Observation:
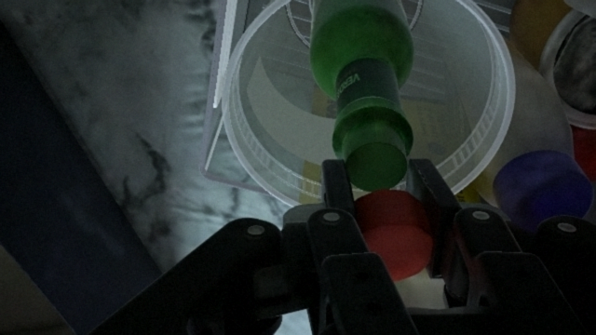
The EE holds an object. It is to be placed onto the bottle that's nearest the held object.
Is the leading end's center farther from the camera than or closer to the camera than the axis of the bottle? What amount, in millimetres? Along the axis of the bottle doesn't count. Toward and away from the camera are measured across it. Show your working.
Leading end at [383, 219], bottle at [375, 168]
Gap along the axis ≈ 21.0 mm
Pushed straight on, it lands at [378, 175]
Its miss has a component of 7.2 px farther from the camera
Scale that way ≈ 2.42 px/mm
Offset = 7.2 / 2.42 = 3.0 mm
Answer: Farther, 3.0 mm
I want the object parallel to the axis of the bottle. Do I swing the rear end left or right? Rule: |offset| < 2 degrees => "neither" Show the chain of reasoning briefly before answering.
Leading end at [383, 219]
10 mm back along its center line: [389, 243]
If it were straight, that would be at [386, 243]
The difference has a component of 2.9 px right
At about 3.62 px/mm, that's 2.9 / 3.62 = 0.8 mm
Its rear end leans asin(0.8 / 10) = 5° that way, so its leading end points left
Answer: Left
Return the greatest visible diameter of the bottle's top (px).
63 px
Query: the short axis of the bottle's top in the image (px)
49 px
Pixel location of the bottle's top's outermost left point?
[344, 172]
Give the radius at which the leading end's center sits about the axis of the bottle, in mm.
3.1 mm
